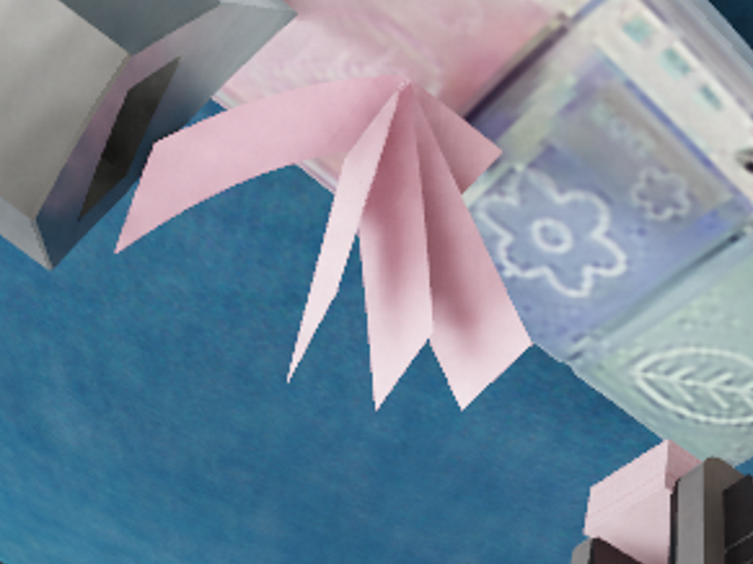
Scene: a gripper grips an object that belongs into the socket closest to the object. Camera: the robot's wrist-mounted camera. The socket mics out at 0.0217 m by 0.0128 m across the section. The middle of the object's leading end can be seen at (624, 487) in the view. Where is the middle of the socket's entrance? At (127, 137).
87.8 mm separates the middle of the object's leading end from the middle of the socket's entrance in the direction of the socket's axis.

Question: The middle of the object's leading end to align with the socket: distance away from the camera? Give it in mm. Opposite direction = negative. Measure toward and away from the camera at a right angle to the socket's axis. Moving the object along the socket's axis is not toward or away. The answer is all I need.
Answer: 1.6
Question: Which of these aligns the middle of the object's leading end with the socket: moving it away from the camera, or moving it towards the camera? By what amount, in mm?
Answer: away, 1.6 mm
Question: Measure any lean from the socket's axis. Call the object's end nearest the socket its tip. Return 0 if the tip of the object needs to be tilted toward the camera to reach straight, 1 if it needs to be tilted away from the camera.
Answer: 0
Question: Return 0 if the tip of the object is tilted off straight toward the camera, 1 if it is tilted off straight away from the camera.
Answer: 1
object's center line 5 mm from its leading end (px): (648, 501)
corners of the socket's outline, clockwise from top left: (128, 89), (185, 51), (126, 174), (76, 223)
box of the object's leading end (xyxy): [583, 438, 668, 533]
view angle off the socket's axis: 74.1°
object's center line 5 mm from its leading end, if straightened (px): (647, 502)
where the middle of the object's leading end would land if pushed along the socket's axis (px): (121, 140)
